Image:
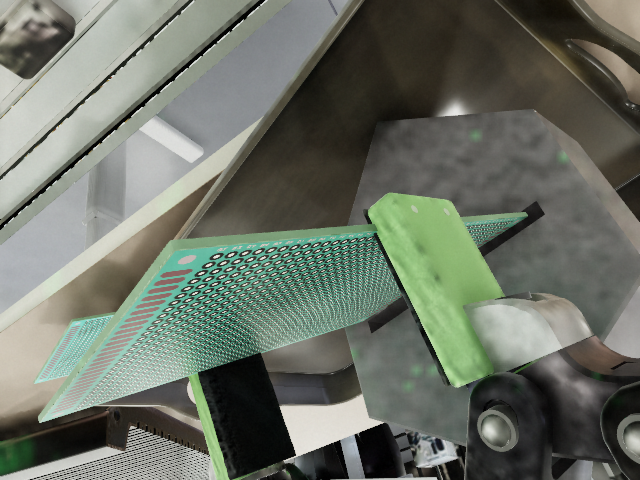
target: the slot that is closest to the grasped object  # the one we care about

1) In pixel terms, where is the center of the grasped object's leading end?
[432, 274]
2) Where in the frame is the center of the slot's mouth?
[443, 275]
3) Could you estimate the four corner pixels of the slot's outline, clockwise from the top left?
[367, 321], [536, 200], [545, 214], [371, 333]
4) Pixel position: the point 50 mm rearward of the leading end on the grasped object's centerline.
[342, 296]
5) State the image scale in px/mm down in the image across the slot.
2.7
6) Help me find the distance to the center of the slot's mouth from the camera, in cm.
18.1 cm
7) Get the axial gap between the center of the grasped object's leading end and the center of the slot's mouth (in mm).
6.4 mm
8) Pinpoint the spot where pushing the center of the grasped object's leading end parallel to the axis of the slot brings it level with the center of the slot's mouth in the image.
[443, 277]
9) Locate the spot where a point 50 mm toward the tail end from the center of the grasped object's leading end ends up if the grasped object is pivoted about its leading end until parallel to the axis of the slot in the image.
[327, 246]
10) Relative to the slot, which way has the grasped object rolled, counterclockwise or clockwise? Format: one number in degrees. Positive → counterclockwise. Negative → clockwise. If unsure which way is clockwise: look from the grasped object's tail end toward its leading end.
-3
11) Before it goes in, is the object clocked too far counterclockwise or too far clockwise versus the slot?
clockwise
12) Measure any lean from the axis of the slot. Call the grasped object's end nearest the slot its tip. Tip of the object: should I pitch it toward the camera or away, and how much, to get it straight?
Toward, 11°
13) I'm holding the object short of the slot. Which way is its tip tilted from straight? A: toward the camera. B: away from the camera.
B
